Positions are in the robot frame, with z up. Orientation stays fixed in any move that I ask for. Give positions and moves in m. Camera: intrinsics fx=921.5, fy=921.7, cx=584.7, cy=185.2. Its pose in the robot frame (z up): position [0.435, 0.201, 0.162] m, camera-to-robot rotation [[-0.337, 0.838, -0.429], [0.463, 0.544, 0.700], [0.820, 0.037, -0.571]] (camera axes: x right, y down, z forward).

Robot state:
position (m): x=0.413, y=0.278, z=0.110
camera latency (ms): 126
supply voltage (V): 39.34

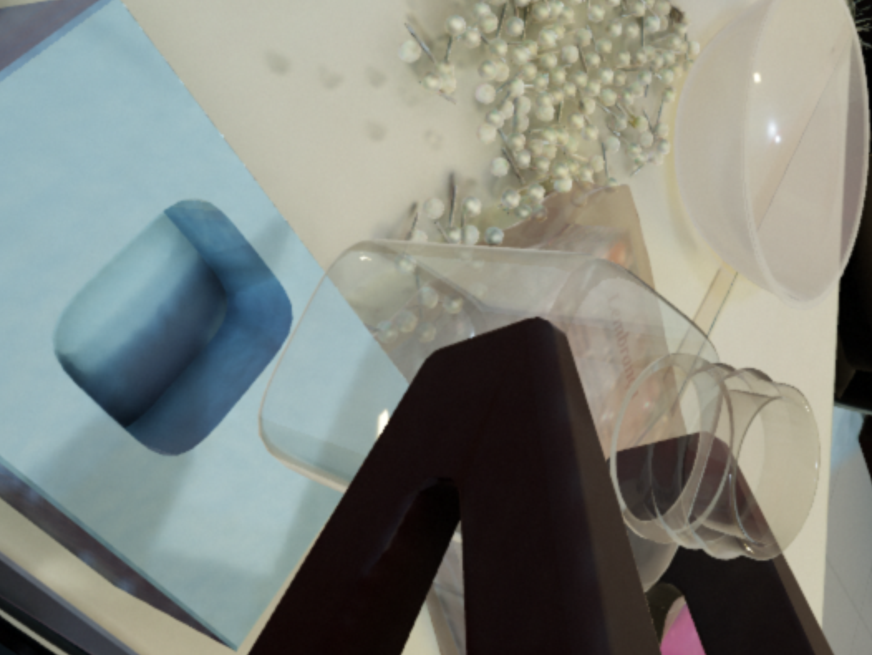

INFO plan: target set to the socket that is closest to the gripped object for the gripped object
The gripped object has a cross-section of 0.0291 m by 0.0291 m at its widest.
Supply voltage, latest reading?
39.34 V
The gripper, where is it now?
x=0.413, y=0.278, z=0.110
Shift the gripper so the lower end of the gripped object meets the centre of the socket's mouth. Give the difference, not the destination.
x=0.000, y=-0.003, z=-0.037
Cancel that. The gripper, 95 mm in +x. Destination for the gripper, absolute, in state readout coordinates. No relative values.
x=0.508, y=0.278, z=0.110
